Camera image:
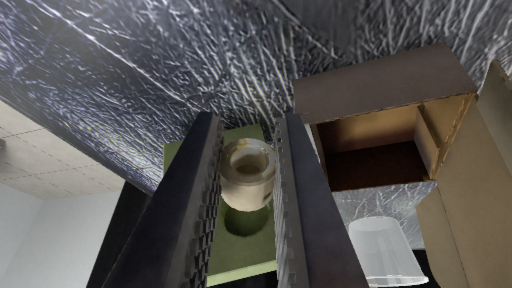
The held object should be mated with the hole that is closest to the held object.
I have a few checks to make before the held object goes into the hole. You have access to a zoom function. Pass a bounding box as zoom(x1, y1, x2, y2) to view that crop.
zoom(180, 118, 350, 288)
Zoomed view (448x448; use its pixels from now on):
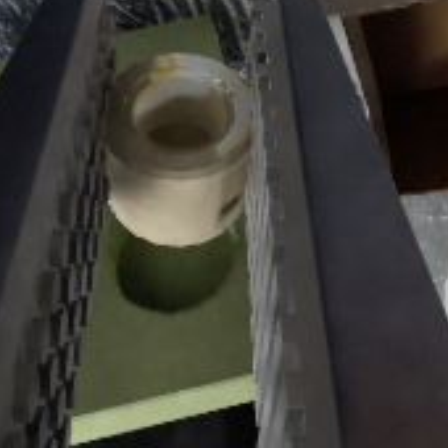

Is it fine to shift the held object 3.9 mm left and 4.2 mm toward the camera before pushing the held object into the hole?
Not yet. That move goes the wrong way. Swing the held object's tail end 9 degrees left and 4 degrees toward the camera, pivoting on its leading end. Move the held object 3.9 mm left and 4.2 mm away from the camera. Then guide it straight in.

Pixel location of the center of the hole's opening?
(170, 244)

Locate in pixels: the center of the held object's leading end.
(178, 184)

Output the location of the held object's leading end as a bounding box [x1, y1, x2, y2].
[106, 128, 247, 249]

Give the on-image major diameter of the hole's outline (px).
134

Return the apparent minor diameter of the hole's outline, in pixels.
125

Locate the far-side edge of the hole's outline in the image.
(152, 187)

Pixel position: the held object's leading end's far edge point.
(158, 130)

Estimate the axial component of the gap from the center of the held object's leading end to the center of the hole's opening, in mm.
29.6

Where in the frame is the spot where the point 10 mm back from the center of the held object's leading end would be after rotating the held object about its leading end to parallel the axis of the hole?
(167, 149)

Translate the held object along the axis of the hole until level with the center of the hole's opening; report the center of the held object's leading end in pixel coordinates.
(199, 259)
